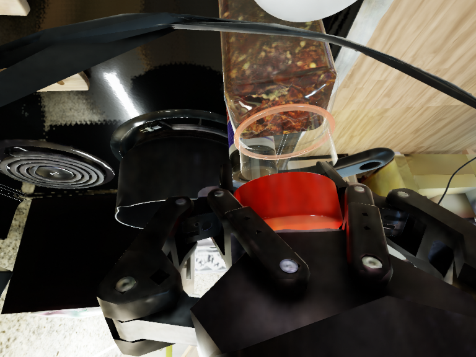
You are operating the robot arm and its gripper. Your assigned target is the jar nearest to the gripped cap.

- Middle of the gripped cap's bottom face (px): [282, 195]
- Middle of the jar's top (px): [283, 138]
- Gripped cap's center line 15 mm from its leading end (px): [286, 221]
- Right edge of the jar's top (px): [335, 129]
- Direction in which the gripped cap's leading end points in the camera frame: [-0.04, -0.89, 0.44]

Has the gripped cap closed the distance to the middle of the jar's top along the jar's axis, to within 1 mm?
No
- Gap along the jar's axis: 29.6 mm
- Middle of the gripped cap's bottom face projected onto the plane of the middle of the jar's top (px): [276, 148]

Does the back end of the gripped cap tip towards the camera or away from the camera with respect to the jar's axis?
Towards

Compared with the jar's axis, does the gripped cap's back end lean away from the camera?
No

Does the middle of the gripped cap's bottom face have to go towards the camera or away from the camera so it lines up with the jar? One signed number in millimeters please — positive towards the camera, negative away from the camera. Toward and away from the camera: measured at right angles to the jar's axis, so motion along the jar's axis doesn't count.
10.1

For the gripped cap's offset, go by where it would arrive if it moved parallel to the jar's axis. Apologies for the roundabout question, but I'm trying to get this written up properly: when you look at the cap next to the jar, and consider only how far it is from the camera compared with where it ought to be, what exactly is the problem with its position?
It's too far from the camera
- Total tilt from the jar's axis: 5°
